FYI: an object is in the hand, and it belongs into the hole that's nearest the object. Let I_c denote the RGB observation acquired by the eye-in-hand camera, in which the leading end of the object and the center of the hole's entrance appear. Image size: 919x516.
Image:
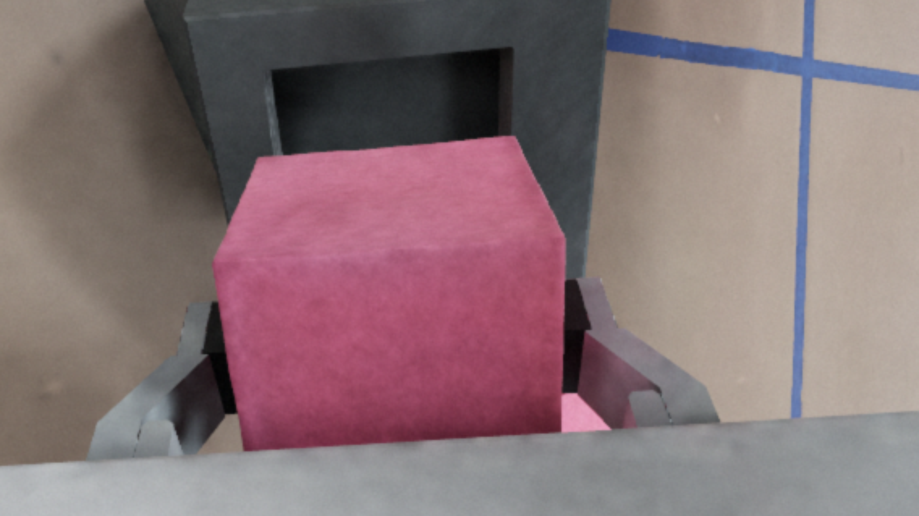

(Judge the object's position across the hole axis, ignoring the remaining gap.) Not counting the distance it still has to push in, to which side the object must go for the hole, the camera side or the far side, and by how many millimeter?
To the camera side, 5.0 mm.

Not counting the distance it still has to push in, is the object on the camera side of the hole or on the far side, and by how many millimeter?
On the far side, 5.0 mm.

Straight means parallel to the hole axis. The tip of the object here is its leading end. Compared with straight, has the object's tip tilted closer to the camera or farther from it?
Farther from the camera.

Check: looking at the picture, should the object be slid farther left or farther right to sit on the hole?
Farther right

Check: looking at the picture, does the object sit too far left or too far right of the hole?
Too far left

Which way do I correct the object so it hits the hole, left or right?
right
